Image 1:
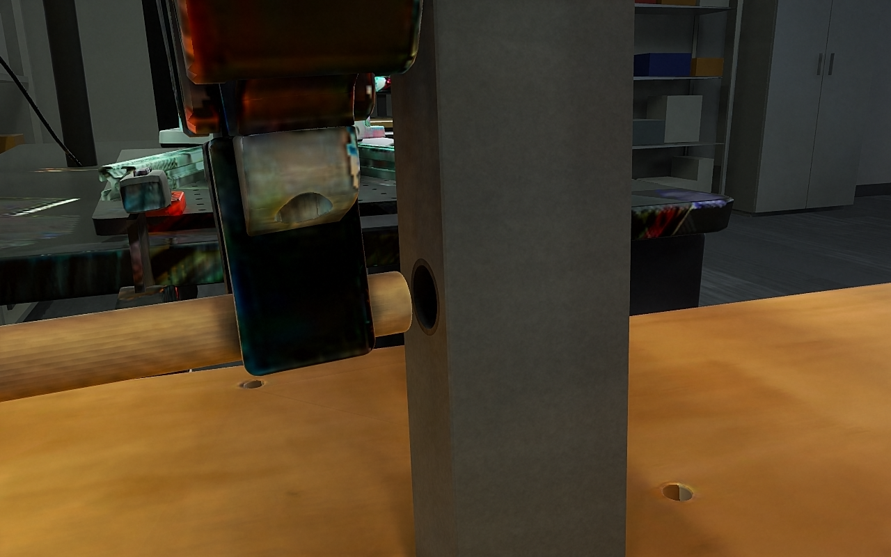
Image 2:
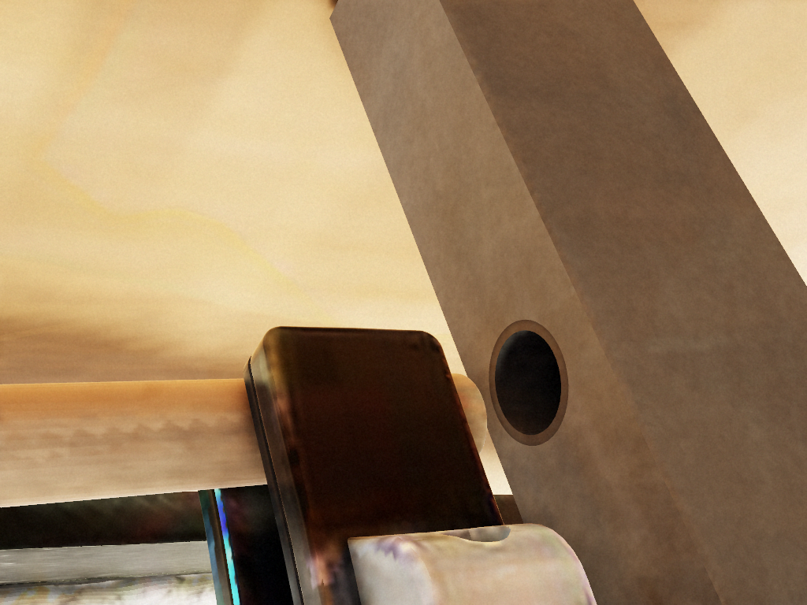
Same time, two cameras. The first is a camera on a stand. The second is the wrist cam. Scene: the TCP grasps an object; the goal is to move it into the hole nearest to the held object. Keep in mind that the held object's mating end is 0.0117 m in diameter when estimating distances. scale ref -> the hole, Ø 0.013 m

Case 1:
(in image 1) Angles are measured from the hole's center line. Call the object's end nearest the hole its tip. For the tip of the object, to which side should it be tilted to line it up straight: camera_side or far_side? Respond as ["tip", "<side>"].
["tip", "far_side"]
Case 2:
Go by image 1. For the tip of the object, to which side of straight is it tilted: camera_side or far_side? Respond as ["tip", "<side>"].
["tip", "camera_side"]
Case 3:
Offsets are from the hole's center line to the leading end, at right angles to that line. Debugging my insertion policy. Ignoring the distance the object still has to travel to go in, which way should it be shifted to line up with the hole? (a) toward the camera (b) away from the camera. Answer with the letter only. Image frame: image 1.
b
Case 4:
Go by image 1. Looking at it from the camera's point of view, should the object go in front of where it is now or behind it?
behind
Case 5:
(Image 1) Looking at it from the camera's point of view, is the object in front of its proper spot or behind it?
front
